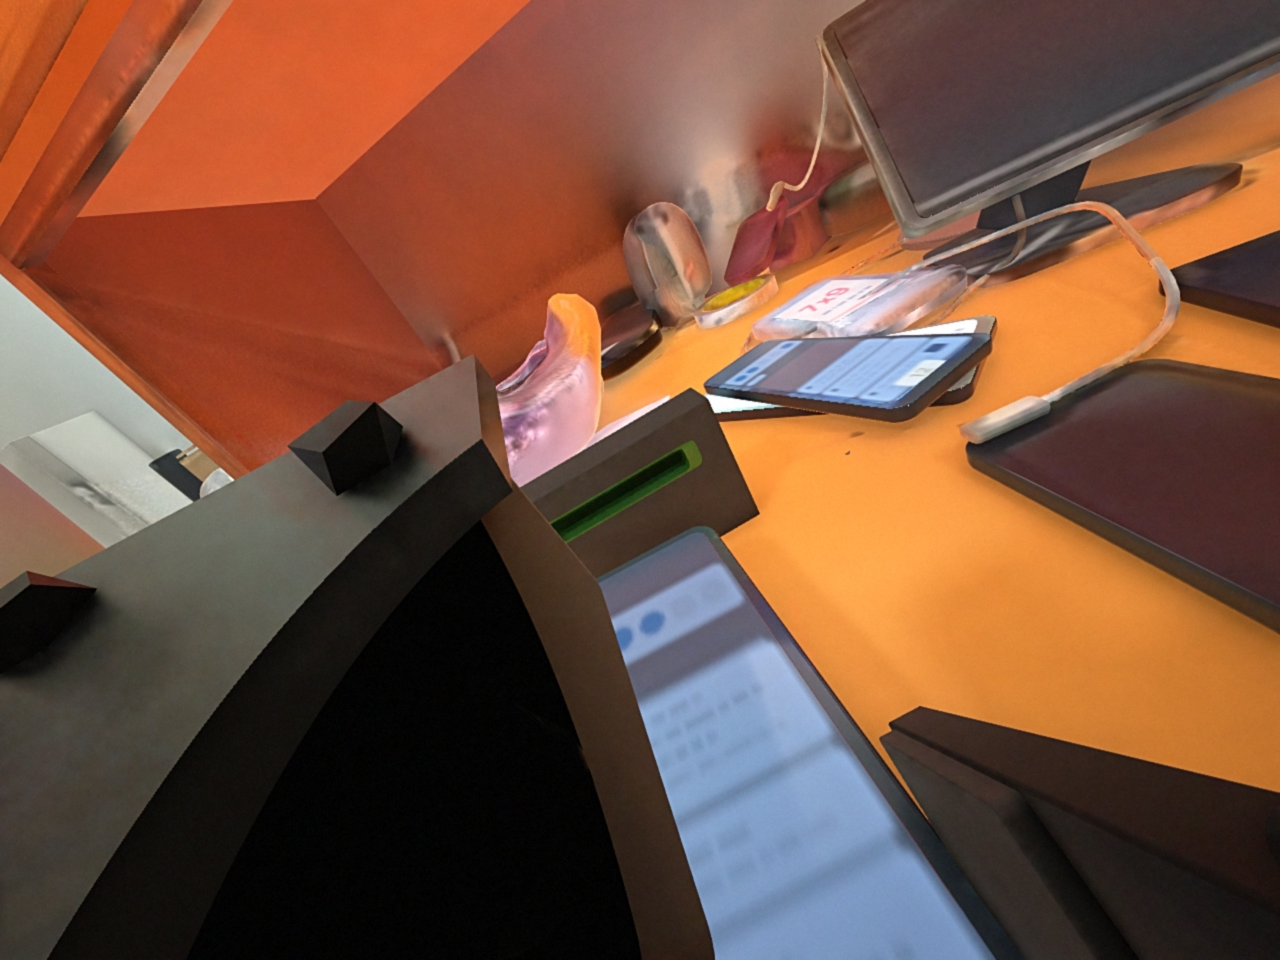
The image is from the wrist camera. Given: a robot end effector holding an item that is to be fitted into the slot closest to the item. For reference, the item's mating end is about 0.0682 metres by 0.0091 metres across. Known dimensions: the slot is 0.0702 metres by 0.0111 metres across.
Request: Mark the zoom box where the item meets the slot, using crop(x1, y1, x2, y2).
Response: crop(290, 250, 1000, 960)
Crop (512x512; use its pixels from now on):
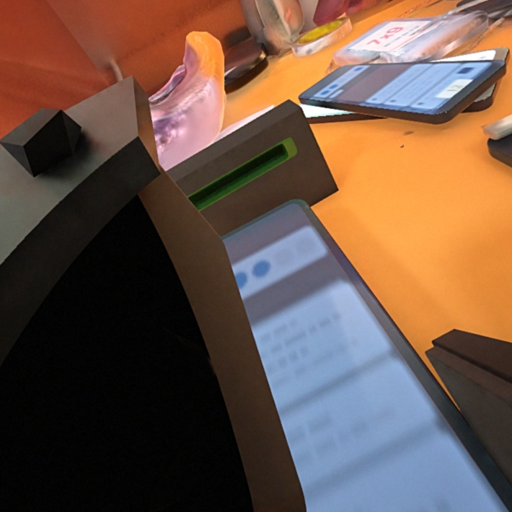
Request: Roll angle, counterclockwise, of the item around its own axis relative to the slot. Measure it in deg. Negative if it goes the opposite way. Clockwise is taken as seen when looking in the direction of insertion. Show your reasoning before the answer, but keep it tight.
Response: Across its leading end, its midline runs from [198, 254] to [296, 202]
Matched to the slot, that would run from [199, 256] to [295, 200]
So it's rolled about 2° clockwise
Final answer: -2
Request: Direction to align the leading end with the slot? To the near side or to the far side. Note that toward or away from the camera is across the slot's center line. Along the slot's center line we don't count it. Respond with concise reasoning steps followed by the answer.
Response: Leading end at [247, 228], slot at [235, 179]
Gap along the axis ≈ 28.6 mm
Pushed straight in, it lands at [238, 202]
Its miss has a component of 22.2 px to the far side
Scale that way ≈ 1.42 px/mm
Offset = 22.2 / 1.42 = 15.6 mm
Final answer: Near side
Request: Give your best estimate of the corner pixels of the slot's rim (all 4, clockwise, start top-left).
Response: [180, 202], [282, 142], [289, 156], [190, 215]
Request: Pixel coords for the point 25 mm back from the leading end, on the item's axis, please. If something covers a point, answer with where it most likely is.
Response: [258, 259]
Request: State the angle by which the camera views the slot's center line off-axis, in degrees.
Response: 28
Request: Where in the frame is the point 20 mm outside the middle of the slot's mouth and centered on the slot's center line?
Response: [241, 195]
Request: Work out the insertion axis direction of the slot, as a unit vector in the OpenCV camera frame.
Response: [-0.22, -0.40, 0.89]
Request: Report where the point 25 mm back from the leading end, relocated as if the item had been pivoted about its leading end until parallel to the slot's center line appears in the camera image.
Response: [258, 259]
